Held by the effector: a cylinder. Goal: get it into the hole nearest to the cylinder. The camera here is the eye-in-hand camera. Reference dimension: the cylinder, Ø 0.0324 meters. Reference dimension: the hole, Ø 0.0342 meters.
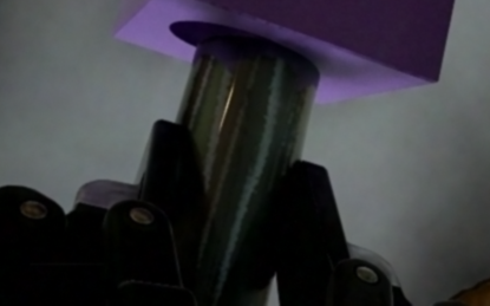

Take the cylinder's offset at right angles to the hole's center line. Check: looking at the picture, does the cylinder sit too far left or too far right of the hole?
Too far right
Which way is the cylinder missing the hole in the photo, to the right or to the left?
It's missing it to the right.
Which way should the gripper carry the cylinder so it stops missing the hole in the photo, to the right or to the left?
It should carry it to the left.
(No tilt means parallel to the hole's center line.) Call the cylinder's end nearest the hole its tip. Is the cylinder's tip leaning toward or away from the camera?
It's leaning away from the camera.
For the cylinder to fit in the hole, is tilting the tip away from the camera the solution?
No
